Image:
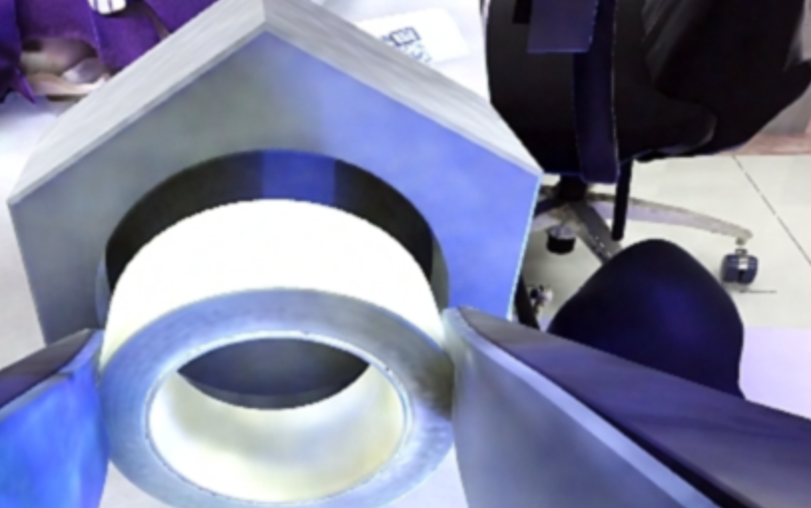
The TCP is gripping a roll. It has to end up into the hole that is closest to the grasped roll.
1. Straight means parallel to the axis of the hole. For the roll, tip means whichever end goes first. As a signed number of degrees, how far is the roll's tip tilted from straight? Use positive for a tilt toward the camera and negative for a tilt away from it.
+5°

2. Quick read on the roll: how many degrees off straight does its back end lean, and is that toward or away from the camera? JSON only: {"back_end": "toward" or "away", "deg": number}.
{"back_end": "away", "deg": 5}

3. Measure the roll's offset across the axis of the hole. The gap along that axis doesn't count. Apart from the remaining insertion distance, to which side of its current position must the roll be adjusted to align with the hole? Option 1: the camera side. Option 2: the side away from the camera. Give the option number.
1
